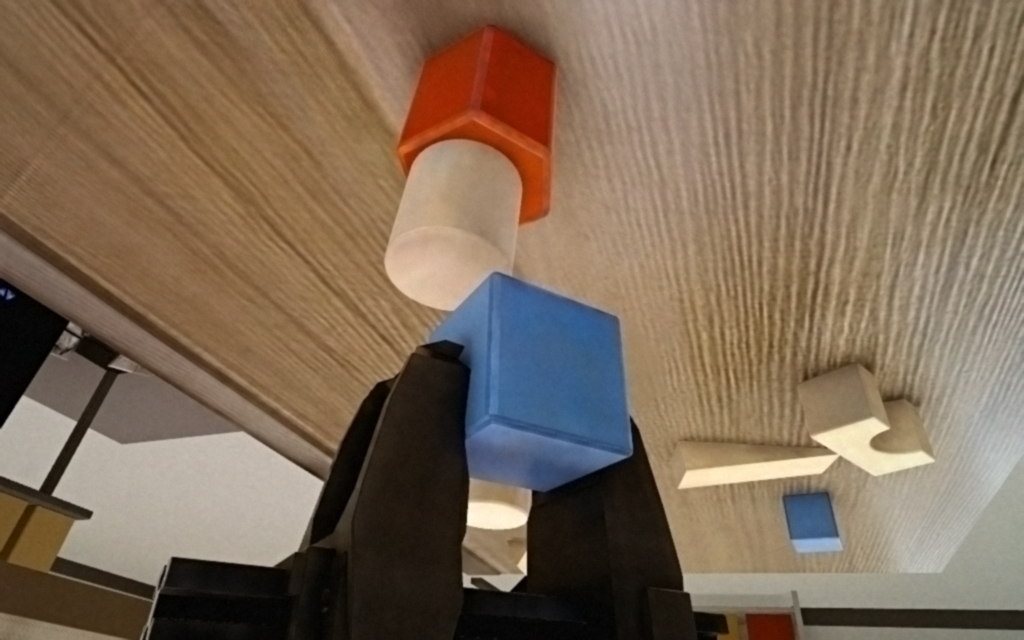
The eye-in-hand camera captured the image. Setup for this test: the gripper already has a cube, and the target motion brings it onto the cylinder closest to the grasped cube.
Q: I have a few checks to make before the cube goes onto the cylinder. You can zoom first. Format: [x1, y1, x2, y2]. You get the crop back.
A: [260, 70, 700, 510]
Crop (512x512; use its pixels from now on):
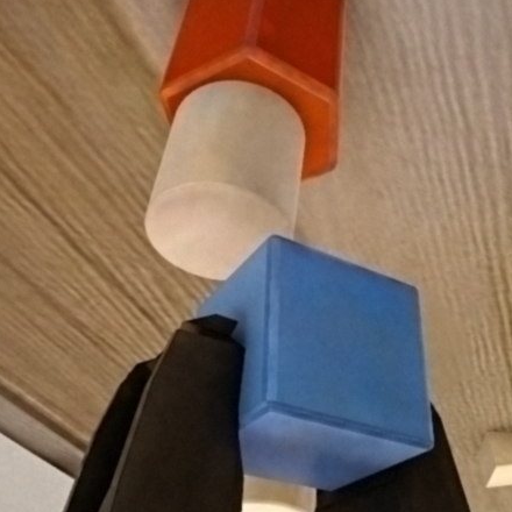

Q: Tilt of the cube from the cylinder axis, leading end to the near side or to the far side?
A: Near side

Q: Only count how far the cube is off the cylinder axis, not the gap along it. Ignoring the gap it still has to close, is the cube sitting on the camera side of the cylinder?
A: Yes

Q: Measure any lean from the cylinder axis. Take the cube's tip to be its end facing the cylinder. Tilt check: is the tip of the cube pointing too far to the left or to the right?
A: left

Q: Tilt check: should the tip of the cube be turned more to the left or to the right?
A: right

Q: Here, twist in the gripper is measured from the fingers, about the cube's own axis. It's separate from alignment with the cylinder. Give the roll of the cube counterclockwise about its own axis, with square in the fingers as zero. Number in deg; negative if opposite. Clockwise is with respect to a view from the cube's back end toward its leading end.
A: +1
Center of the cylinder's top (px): (218, 237)
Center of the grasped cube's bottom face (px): (304, 297)
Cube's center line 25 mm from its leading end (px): (304, 433)
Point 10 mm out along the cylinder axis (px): (210, 278)
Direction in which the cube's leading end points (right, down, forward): [0.01, -0.85, 0.53]
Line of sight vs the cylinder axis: 50°
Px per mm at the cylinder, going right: 5.2
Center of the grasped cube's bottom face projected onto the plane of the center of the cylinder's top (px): (310, 231)
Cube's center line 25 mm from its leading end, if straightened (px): (292, 428)
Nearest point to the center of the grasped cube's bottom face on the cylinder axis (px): (206, 301)
